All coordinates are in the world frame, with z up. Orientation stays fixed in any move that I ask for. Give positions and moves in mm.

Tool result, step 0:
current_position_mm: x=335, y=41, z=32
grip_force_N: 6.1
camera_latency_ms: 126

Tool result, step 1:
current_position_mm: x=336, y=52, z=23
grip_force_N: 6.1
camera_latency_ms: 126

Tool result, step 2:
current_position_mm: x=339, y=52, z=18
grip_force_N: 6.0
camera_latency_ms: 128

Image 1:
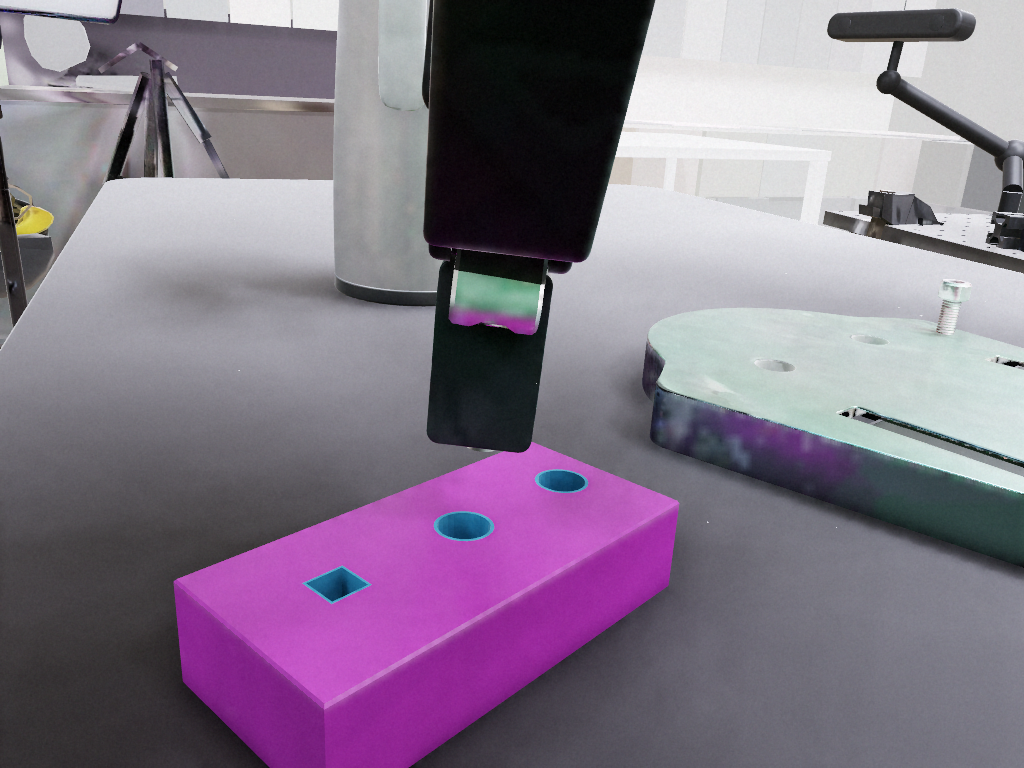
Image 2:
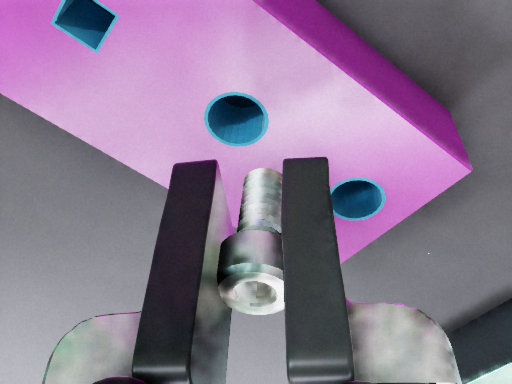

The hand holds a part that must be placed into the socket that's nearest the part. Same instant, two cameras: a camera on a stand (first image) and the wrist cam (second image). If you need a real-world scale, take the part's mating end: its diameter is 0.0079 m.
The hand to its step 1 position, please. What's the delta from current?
x=-3, y=0, z=5
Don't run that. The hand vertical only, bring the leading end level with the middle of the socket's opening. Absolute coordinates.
x=339, y=52, z=1
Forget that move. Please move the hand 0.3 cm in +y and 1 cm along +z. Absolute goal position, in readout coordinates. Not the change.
x=339, y=55, z=28
